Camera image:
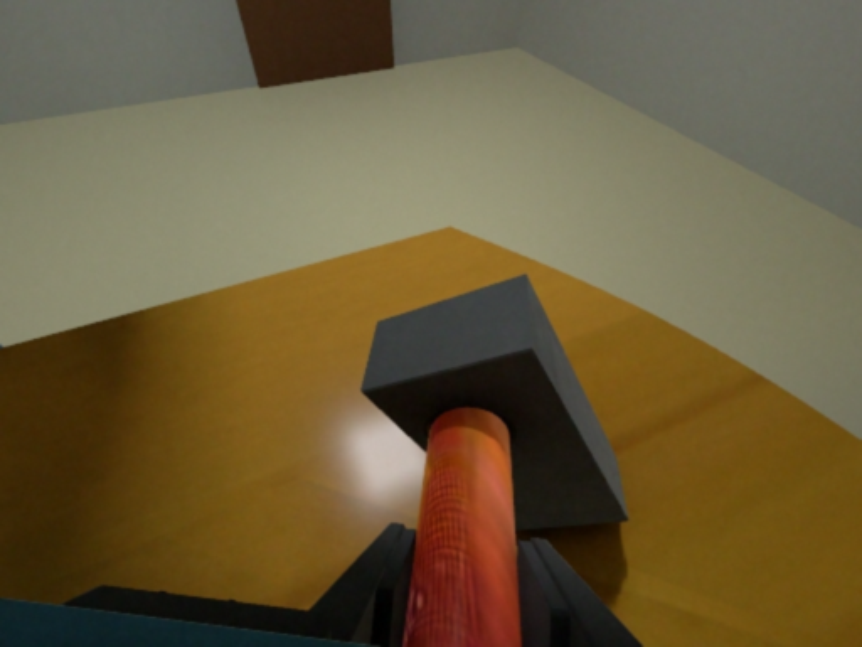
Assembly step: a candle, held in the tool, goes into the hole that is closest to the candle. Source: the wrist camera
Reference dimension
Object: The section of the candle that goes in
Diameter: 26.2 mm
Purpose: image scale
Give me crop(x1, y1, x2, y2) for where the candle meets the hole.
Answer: crop(260, 287, 620, 647)
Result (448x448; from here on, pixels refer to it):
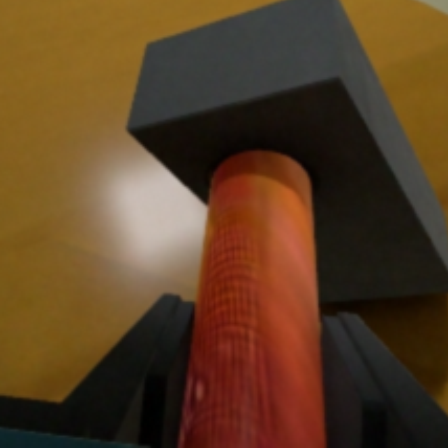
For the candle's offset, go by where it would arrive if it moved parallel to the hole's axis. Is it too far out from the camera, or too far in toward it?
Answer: Too far in toward the camera, 4.3 mm.
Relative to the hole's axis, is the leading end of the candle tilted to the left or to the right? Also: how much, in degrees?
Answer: Left, 1°
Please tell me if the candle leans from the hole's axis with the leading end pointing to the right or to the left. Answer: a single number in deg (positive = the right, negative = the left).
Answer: -1
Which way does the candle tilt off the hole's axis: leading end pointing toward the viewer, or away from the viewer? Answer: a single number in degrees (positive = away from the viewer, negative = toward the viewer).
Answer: 13
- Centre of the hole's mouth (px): (261, 181)
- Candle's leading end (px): (260, 184)
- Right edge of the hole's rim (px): (315, 185)
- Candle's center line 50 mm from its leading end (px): (256, 388)
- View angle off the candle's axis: 48°
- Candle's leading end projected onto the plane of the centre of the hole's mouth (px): (261, 173)
